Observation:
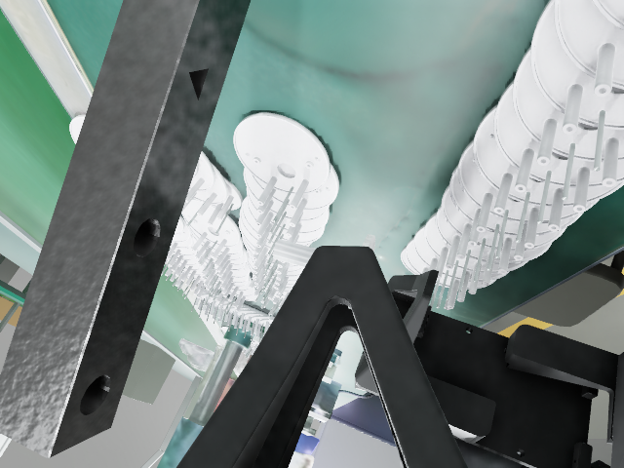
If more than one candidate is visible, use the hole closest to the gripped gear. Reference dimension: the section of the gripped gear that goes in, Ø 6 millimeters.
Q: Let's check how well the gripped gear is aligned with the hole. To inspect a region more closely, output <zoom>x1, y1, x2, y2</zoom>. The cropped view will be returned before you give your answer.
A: <zoom>100, 70, 370, 340</zoom>
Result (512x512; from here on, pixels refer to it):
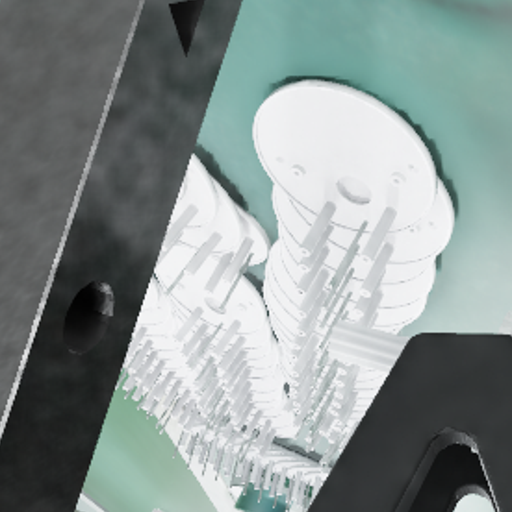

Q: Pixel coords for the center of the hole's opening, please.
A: x=89, y=317

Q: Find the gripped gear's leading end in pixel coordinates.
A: x=335, y=338

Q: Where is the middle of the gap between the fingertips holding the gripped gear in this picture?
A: x=470, y=367

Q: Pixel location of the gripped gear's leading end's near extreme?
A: x=329, y=335

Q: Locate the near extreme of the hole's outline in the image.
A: x=67, y=311

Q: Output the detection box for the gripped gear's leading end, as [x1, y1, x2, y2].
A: [327, 319, 343, 357]

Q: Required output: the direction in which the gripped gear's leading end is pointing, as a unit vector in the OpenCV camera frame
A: [-0.94, -0.24, 0.25]

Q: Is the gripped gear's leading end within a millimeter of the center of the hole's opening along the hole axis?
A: No

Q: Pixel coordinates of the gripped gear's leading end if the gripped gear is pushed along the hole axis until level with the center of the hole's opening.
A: x=154, y=276

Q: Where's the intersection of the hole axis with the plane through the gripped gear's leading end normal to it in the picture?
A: x=286, y=388

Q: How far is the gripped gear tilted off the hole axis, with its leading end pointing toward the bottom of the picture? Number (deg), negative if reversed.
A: 3

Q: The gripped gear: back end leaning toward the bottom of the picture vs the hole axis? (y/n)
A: No

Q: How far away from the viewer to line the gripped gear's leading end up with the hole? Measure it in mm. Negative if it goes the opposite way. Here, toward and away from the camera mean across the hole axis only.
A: -13

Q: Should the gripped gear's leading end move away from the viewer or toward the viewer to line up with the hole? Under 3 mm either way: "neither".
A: Toward
